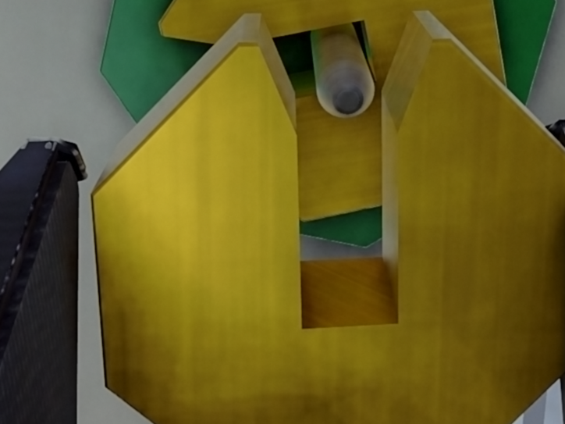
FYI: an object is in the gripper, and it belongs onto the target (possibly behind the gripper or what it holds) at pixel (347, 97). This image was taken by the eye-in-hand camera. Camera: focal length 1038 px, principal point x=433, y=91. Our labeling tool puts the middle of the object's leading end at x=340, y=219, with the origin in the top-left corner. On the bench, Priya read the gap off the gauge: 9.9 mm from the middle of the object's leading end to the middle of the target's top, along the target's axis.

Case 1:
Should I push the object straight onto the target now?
Not yet. Move the object 2.5 mm to the right and 8.0 mm toward the viewer. Then push it straight on.

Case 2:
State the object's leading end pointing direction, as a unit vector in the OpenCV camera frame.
[-0.14, -0.23, 0.96]

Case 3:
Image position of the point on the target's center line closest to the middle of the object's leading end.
x=354, y=125

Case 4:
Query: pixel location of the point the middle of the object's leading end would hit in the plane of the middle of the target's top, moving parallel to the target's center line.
x=335, y=182
